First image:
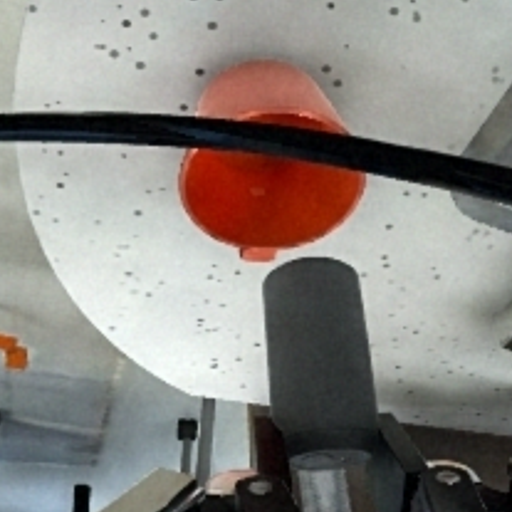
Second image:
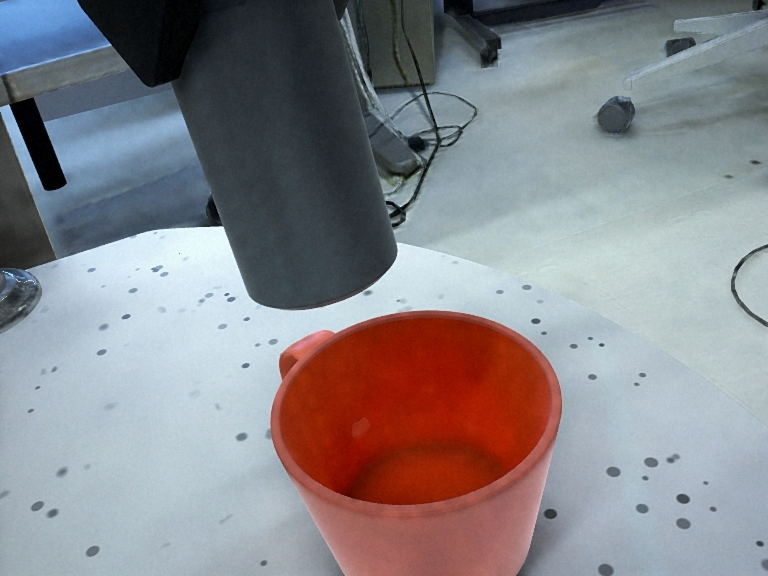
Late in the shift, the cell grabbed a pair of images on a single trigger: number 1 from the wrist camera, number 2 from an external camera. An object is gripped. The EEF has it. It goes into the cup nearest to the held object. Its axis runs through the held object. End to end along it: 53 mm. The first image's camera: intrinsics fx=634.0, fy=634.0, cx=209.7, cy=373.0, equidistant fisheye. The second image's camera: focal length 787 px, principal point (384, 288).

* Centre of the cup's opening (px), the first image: (273, 186)
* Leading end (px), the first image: (309, 278)
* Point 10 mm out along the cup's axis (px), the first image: (277, 208)
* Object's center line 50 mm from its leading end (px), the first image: (327, 448)
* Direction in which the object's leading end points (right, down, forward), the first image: [-0.03, -0.92, 0.38]
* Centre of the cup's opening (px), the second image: (413, 395)
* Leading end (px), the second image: (325, 277)
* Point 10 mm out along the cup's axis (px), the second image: (407, 356)
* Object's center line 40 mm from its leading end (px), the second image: (256, 55)
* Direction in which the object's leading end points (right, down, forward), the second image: [0.24, 0.87, 0.43]
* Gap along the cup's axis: 28.9 mm
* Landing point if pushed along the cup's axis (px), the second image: (349, 395)
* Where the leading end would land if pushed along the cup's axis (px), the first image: (297, 210)

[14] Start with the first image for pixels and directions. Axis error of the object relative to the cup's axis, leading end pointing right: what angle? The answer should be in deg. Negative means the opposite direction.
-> 3

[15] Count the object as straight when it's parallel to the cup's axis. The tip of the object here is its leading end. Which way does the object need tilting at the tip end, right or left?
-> Left

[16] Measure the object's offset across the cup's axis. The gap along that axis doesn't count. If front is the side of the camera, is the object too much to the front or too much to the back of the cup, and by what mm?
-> Too much to the back, 11.6 mm.

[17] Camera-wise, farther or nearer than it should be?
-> Farther

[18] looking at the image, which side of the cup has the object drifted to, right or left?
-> right

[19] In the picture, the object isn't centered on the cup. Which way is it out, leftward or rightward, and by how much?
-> Rightward, 5.9 mm

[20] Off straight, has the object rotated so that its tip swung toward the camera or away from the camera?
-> Toward the camera

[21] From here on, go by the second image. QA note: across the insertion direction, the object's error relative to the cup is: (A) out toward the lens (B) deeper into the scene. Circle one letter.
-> B

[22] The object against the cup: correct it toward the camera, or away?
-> toward the camera

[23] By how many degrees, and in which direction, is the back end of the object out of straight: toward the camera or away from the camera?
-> 9°, away from the camera

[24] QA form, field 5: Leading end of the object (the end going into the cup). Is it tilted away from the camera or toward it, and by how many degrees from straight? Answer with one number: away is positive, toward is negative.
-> -9°
